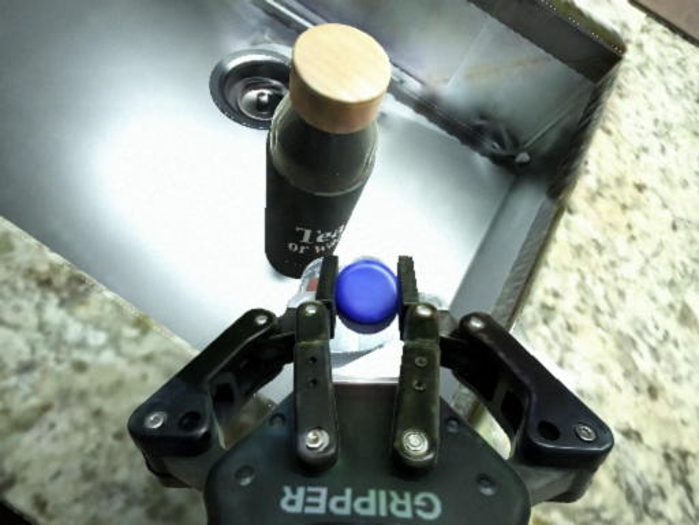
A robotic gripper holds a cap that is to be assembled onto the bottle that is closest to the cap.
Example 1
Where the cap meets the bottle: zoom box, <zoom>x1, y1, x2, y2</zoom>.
<zoom>260, 230, 440, 410</zoom>
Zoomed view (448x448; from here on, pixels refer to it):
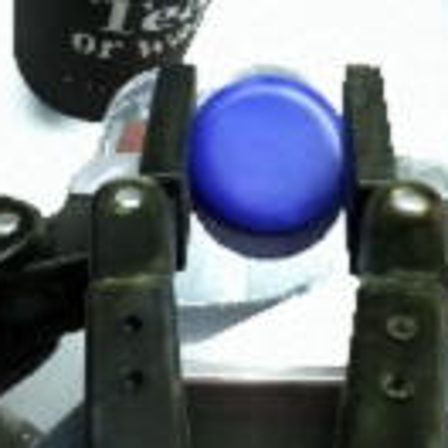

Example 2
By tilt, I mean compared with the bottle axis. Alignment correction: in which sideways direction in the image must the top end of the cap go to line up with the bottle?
Right

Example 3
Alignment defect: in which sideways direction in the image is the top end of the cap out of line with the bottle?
Left

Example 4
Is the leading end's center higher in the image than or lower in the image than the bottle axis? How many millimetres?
15 mm lower

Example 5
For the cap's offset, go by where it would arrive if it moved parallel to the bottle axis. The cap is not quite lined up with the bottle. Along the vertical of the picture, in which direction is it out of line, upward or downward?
Downward

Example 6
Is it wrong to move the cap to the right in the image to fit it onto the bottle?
No

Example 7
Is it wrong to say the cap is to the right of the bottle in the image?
Yes
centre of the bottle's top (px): (275, 118)
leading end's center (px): (267, 182)
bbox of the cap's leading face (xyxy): [188, 108, 346, 260]
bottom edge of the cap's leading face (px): (268, 261)
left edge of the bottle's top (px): (215, 115)
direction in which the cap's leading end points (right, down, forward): [0.04, 0.36, 0.93]
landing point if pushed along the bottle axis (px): (260, 189)
